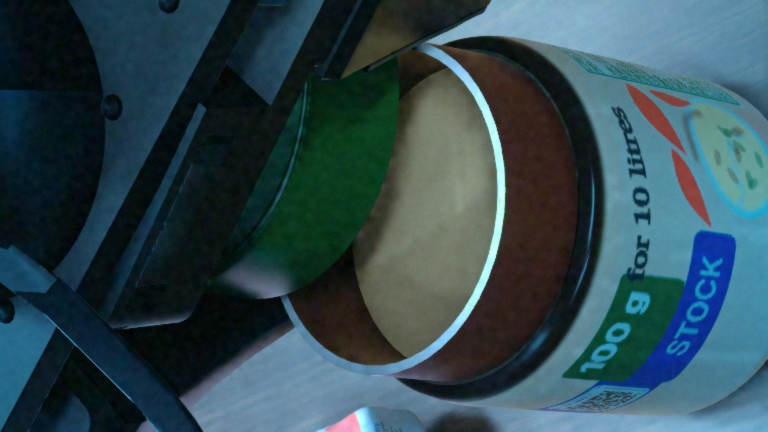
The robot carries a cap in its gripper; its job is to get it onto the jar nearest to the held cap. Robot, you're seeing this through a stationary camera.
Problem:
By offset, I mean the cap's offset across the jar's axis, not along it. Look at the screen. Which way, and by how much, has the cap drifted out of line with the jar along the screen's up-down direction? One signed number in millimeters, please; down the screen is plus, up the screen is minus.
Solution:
-13 mm
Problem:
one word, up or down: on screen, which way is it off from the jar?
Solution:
up
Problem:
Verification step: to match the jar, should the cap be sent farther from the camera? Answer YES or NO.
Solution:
NO
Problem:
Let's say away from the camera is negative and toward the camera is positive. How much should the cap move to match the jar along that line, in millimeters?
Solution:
+29 mm
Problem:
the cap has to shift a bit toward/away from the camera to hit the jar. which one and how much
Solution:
toward, 29 mm
